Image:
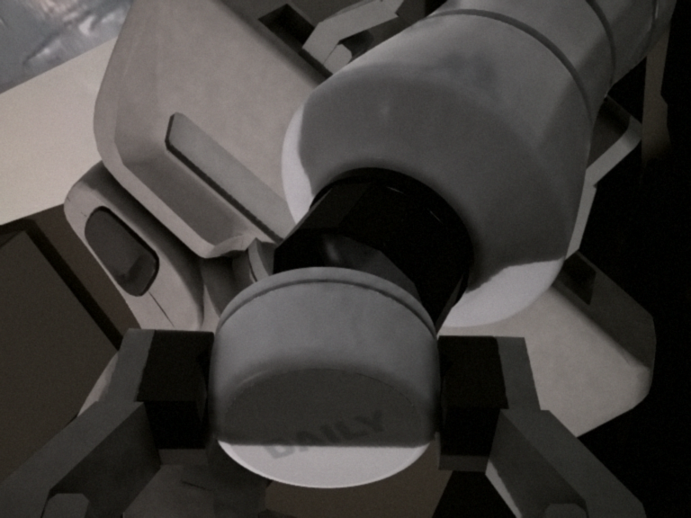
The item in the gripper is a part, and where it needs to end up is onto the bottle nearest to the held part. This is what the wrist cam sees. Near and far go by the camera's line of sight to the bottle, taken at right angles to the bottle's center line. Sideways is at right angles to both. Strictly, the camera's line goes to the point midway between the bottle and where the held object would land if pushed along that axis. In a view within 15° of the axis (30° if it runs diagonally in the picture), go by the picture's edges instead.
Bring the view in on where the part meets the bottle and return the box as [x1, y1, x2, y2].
[160, 180, 490, 510]
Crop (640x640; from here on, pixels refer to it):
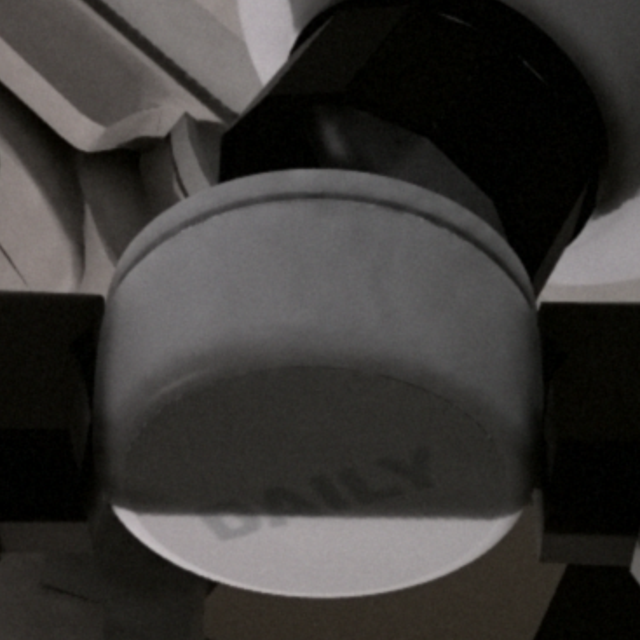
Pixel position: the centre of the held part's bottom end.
x=322, y=321
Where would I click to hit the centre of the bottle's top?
x=368, y=235
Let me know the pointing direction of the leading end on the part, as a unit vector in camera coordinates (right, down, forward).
[0.01, -0.68, 0.74]
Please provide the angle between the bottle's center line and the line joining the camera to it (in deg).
50.3
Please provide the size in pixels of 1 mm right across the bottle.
10.3
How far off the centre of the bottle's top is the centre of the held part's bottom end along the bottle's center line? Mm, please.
10.0 mm
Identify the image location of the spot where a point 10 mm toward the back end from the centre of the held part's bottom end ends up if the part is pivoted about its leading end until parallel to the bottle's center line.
x=270, y=396
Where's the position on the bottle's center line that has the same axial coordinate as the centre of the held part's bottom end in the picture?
x=320, y=303
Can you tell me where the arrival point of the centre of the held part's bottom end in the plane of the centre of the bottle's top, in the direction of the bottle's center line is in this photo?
x=368, y=253
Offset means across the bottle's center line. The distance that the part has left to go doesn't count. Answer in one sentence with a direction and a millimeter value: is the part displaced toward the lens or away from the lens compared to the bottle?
It is displaced 2.2 mm away from the lens.
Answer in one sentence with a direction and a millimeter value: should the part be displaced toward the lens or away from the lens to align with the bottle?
It should be displaced 2.2 mm toward the lens.
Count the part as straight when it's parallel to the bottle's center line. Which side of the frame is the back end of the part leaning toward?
Right
